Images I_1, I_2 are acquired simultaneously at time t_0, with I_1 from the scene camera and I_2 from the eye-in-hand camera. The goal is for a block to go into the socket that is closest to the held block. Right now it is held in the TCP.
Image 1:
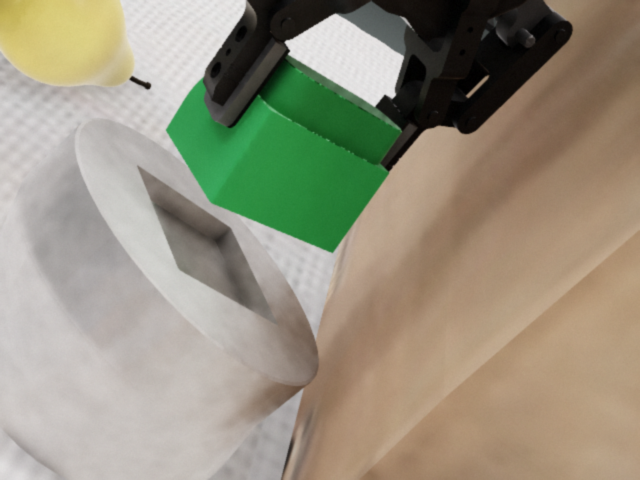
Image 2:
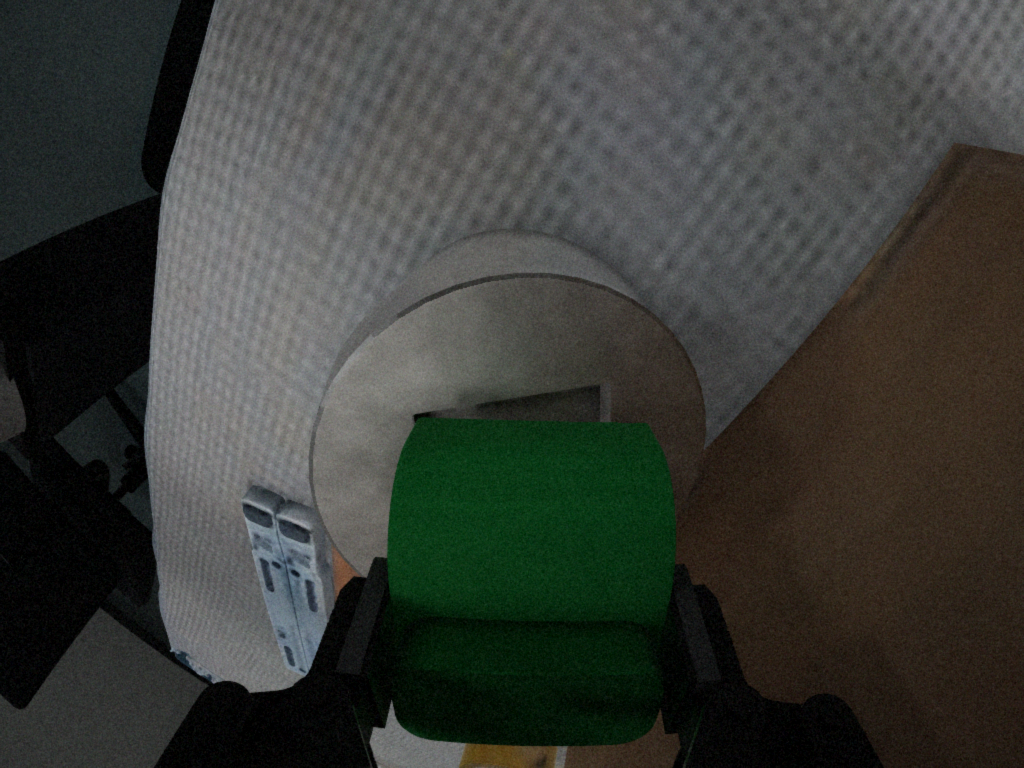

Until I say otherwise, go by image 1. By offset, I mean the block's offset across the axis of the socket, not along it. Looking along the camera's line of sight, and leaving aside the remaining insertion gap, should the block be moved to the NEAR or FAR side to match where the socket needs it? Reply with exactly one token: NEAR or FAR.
NEAR

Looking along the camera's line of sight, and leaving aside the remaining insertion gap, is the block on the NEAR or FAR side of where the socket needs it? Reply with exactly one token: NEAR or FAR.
FAR

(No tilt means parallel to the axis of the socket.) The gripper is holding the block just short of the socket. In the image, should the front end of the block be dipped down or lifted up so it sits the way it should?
up

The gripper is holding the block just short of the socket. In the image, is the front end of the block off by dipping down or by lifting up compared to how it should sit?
down

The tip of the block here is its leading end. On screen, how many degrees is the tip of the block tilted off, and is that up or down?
15°, down

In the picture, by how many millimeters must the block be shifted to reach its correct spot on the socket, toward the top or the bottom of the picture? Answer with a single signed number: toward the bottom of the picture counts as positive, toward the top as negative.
+6.3 mm

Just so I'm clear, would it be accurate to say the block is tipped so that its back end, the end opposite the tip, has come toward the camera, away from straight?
Yes
